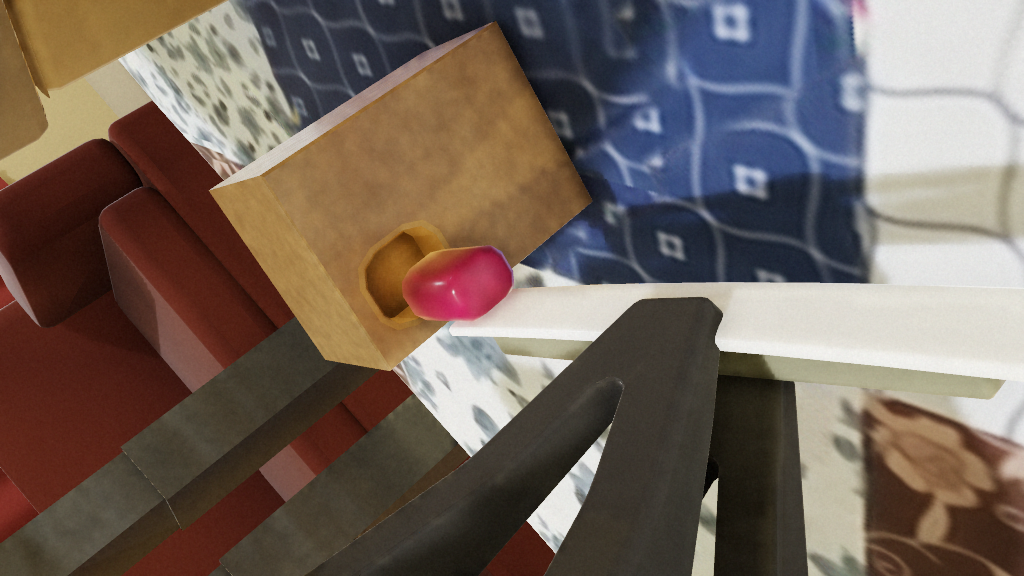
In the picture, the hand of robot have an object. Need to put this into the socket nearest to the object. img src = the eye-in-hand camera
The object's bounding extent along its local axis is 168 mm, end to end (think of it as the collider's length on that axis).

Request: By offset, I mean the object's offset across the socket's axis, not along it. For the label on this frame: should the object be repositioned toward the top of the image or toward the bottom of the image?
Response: Top
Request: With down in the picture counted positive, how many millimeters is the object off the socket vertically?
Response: 2.0 mm
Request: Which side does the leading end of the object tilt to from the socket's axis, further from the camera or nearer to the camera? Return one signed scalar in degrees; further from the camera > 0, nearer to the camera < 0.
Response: -1
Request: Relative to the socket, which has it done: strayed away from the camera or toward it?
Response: away
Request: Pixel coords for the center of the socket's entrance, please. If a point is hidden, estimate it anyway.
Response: (410, 274)
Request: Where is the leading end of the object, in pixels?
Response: (430, 284)
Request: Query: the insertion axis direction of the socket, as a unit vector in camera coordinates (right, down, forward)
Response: [-0.55, 0.00, 0.83]
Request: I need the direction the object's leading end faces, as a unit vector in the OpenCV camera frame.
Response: [-0.56, 0.00, 0.83]
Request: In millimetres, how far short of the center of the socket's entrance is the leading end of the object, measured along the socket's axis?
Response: 7.2 mm
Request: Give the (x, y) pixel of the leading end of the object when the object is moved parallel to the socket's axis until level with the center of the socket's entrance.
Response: (413, 284)
